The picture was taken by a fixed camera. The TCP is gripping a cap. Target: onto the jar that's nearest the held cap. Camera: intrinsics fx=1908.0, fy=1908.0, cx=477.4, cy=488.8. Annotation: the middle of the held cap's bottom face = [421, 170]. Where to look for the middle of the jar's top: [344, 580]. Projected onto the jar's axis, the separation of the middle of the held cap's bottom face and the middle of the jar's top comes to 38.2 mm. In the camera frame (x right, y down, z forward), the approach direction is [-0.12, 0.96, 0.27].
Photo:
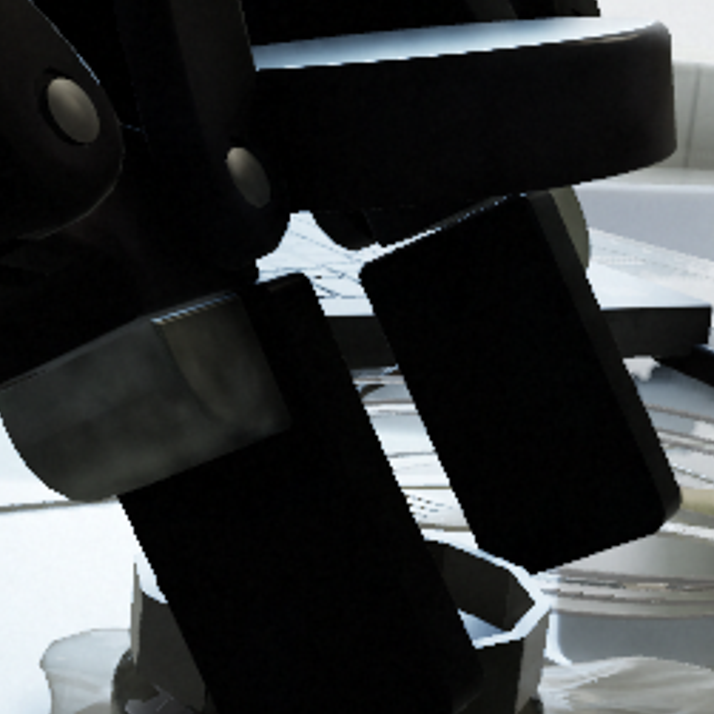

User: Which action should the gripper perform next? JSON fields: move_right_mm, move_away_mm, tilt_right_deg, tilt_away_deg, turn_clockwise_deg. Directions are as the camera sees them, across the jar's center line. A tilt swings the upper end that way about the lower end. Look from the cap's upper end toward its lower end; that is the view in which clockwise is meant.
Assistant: {"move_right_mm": -3.0, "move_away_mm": -0.2, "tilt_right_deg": 12, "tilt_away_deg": 1, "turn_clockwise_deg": 0}
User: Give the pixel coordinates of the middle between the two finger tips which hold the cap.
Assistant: [500, 650]
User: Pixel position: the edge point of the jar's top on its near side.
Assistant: [334, 653]
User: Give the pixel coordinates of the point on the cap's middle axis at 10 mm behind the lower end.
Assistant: [410, 54]
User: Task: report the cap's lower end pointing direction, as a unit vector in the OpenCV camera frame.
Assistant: [0.09, 0.95, 0.28]
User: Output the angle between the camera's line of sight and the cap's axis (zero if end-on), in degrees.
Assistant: 83
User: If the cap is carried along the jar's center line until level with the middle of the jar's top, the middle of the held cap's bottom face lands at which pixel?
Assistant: [376, 582]
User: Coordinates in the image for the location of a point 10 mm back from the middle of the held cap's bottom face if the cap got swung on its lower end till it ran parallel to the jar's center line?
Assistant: [434, 54]
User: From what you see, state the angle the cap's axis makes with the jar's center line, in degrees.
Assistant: 12
